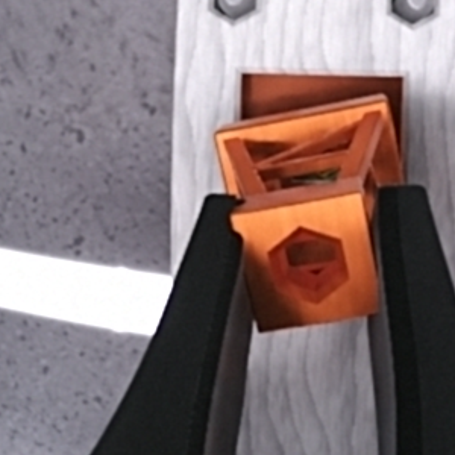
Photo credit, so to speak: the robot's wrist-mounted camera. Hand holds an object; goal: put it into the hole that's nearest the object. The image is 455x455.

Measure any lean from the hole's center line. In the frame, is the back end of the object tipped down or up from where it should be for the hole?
down
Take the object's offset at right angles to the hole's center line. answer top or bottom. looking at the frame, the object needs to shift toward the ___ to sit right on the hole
top
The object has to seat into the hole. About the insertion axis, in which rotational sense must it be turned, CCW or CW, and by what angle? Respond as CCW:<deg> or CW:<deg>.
CW:12.5
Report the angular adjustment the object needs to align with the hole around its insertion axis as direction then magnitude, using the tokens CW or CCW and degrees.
CW 12.5
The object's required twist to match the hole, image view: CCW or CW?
CW
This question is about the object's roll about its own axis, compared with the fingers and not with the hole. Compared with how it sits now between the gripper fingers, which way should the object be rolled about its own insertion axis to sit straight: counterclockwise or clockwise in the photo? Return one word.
clockwise
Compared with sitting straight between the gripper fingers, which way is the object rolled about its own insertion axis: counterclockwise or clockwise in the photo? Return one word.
counterclockwise
